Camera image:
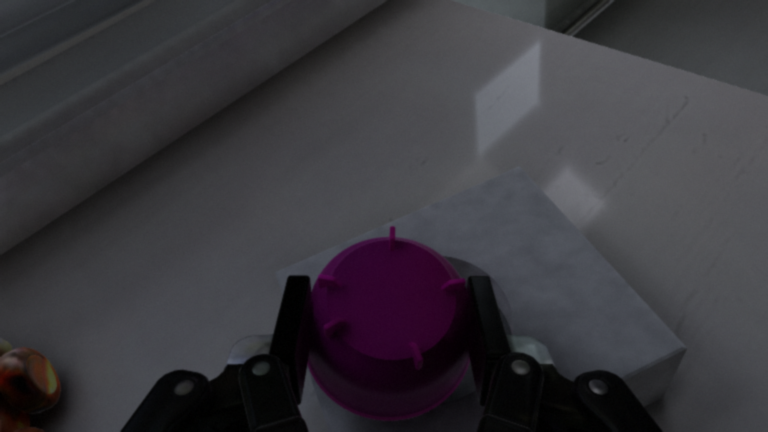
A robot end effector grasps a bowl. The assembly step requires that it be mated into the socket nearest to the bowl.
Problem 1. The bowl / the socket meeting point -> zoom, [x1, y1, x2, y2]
[230, 62, 600, 432]
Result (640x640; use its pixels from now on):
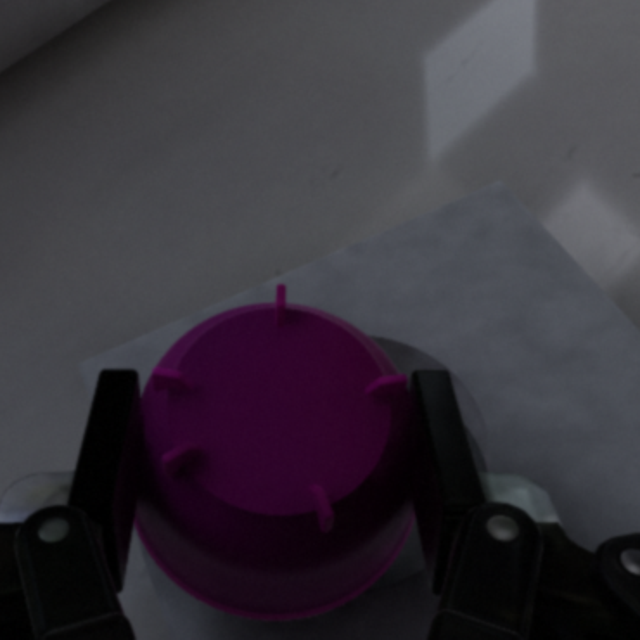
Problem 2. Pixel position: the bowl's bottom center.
(273, 468)
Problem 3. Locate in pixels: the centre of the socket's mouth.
(341, 450)
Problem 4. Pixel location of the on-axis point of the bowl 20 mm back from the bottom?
(276, 430)
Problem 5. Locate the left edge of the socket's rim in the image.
(202, 490)
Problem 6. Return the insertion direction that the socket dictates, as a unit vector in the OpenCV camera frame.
[0.18, 0.65, 0.74]
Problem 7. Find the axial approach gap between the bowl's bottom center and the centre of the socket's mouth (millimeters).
14
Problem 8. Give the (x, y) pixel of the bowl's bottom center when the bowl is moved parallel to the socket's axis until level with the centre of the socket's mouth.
(284, 500)
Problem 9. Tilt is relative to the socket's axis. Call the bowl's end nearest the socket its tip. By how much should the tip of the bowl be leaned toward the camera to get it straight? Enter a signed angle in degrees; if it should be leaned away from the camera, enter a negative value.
12°
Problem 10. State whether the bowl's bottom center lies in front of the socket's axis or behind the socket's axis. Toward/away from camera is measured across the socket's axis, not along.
In front
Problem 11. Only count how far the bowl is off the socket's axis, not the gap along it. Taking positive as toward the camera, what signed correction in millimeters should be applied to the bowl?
-8 mm
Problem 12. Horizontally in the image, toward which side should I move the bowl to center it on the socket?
The right.
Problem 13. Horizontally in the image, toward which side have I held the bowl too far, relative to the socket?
The left.
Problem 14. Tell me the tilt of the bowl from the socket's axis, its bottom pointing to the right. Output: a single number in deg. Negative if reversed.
-9
